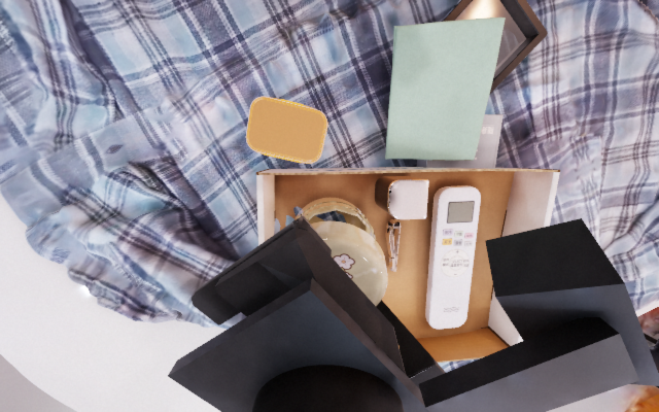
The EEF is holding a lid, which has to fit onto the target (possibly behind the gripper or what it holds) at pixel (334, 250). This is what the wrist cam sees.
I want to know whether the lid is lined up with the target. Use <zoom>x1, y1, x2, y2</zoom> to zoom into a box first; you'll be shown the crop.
<zoom>250, 160, 440, 350</zoom>
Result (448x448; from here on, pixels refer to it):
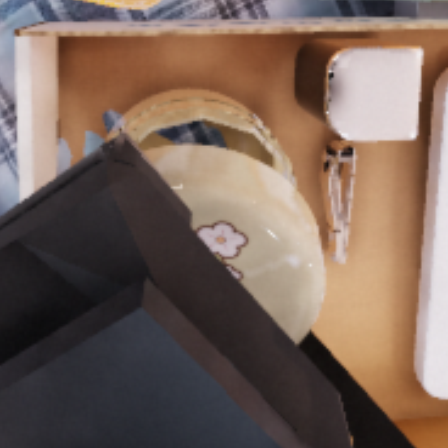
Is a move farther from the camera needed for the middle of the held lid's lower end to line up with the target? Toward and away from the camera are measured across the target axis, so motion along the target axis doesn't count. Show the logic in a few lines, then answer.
Leading end at [195, 249], target at [198, 214]
Gap along the axis ≈ 18.9 mm
Pushed straight on, it lands at [189, 224]
Its miss has a component of 7.1 px farther from the camera
Scale that way ≈ 2.74 px/mm
Offset = 7.1 / 2.74 = 2.6 mm
So: no
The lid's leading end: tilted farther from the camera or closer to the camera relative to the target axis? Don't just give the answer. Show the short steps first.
Leading end at [195, 249]
10 mm back along its center line: [192, 272]
If it were straight, that would be at [199, 265]
The difference has a component of 6.1 px farther from the camera
At about 3.12 px/mm, that's 6.1 / 3.12 = 2.0 mm
Its rear end leans asin(2.0 / 10) = 12° that way, so its leading end points closer to the camera
So: closer
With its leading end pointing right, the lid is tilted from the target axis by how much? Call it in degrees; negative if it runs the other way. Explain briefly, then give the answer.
Leading end at [195, 249]
10 mm back along its center line: [192, 272]
If it were straight, that would be at [199, 265]
The difference has a component of 8.1 px left
At about 3.46 px/mm, that's 8.1 / 3.46 = 2.3 mm
Its rear end leans asin(2.3 / 10) = 13° that way, so its leading end points right
So: 13
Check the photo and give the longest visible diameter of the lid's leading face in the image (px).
246 px
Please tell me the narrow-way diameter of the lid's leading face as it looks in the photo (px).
190 px
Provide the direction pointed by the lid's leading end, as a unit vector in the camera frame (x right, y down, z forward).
[0.10, -0.45, 0.89]
